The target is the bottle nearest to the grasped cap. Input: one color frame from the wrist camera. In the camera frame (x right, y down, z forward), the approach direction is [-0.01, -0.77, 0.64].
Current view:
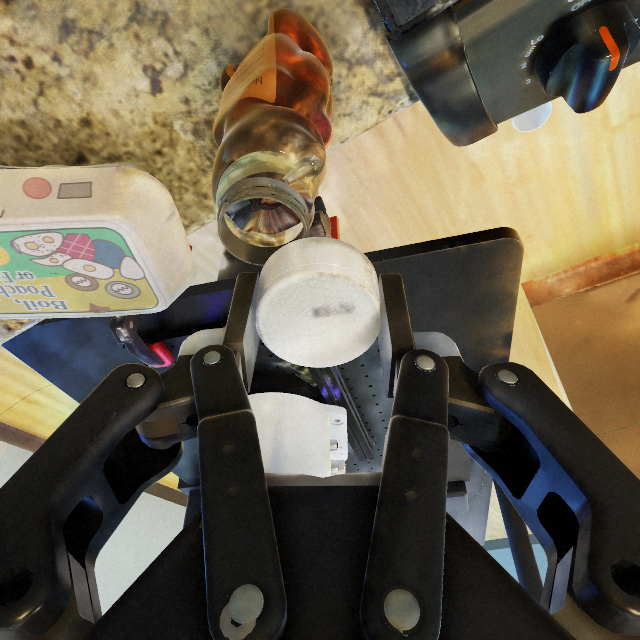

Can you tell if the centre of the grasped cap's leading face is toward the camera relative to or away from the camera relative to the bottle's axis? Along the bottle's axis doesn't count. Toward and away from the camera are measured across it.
Away
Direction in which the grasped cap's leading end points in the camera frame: [-0.01, -0.64, 0.77]
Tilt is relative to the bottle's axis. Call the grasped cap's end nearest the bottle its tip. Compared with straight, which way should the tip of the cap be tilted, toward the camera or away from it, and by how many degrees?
Toward the camera, 10°
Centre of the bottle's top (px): (262,233)
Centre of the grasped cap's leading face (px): (318,288)
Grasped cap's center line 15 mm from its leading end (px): (318,316)
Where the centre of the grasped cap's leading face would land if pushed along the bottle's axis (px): (317,241)
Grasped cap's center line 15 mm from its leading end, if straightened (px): (318,322)
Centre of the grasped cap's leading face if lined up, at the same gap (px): (257,281)
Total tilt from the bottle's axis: 10°
